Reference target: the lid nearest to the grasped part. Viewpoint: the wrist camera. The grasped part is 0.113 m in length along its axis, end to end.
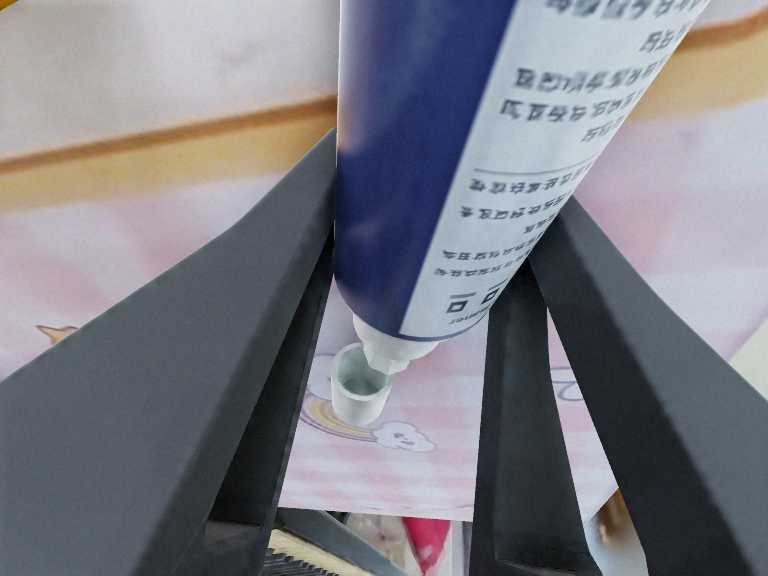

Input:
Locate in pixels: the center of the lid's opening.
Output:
(363, 370)
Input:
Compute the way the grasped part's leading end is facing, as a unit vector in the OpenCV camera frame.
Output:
[-0.12, 0.51, 0.85]
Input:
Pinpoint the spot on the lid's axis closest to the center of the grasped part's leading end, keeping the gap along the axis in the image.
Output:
(365, 359)
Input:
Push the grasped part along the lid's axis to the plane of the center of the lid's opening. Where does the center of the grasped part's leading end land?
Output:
(385, 361)
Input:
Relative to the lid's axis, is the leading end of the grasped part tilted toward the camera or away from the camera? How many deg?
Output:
7° away
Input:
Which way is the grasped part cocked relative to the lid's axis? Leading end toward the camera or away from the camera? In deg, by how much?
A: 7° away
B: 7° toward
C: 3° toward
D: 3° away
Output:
A
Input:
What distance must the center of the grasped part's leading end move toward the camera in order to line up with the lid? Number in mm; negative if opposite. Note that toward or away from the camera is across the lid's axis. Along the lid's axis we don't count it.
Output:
4.1
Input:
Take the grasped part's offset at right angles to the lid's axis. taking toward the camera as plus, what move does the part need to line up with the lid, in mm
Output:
+4.1 mm
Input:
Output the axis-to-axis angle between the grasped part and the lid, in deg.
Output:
7
